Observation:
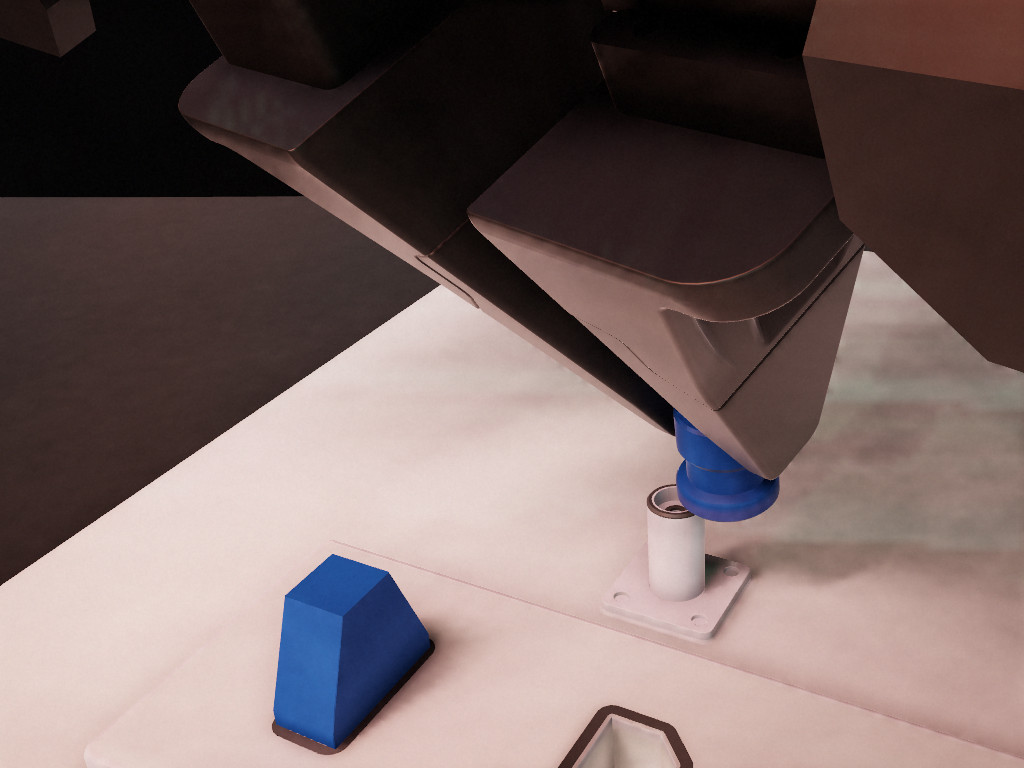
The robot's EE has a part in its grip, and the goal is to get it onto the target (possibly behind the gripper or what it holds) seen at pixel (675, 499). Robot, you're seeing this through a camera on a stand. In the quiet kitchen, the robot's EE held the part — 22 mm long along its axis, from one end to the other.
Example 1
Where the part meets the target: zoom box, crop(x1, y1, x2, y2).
crop(580, 330, 880, 630)
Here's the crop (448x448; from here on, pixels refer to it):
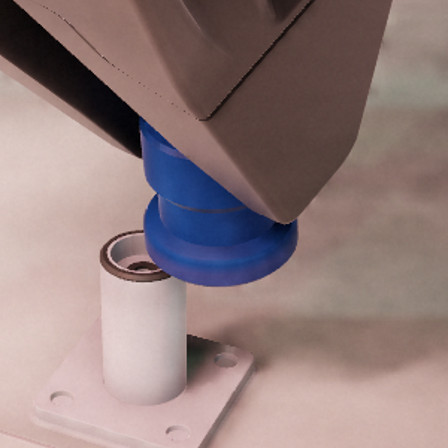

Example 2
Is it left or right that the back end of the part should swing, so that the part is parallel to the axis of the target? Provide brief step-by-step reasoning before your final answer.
Leading end at (221, 240)
10 mm back along its center line: (215, 156)
If it were straight, that would be at (222, 150)
The difference has a component of 7.0 px left
At about 11.0 px/mm, that's 7.0 / 11.0 = 0.6 mm
Its back end leans asin(0.6 / 10) = 3° that way, so its leading end points right
So: Right

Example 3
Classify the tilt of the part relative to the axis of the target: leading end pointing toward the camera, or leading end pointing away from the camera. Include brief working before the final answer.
Leading end at (221, 240)
10 mm back along its center line: (215, 156)
If it were straight, that would be at (222, 150)
The difference has a component of 5.2 px toward the camera
At about 5.57 px/mm, that's 5.2 / 5.57 = 0.9 mm
Its back end leans asin(0.9 / 10) = 5° that way, so its leading end points away from the camera
So: Away
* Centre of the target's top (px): (142, 252)
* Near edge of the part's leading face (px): (223, 290)
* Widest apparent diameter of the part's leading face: 153 px
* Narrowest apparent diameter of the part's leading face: 96 px
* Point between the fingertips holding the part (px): (221, 155)
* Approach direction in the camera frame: [0.08, 0.88, 0.47]
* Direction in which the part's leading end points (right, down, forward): [0.15, 0.83, 0.54]
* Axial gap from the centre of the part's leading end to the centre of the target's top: 1.5 mm
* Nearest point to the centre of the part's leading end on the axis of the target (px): (142, 239)
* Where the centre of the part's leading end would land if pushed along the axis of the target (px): (220, 254)
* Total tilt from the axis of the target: 7°
